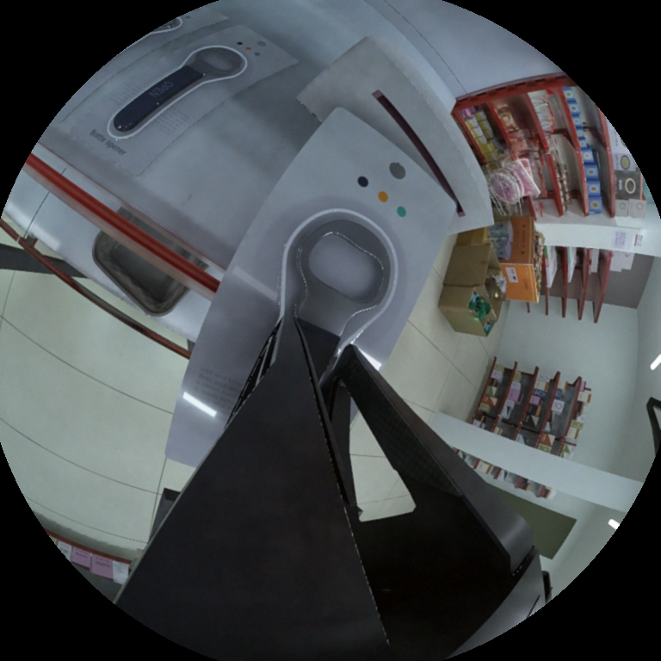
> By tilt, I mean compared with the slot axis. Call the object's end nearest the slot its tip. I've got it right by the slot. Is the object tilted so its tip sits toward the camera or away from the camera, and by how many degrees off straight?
Tip toward the camera, 20.2°

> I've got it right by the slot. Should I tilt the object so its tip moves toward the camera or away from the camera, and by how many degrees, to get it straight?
Tip away from the camera, 20.2°

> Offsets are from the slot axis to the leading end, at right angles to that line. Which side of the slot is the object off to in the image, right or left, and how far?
Left, 10.1 mm

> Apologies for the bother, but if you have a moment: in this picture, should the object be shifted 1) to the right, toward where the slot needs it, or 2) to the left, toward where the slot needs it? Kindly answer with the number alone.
1

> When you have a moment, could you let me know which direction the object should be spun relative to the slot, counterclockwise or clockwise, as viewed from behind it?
Clockwise

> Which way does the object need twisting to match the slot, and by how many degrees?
Clockwise, 11.4°

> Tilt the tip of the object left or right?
Left

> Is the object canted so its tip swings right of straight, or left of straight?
Right

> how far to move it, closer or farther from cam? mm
farther, 4.5 mm

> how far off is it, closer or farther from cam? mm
closer, 4.5 mm
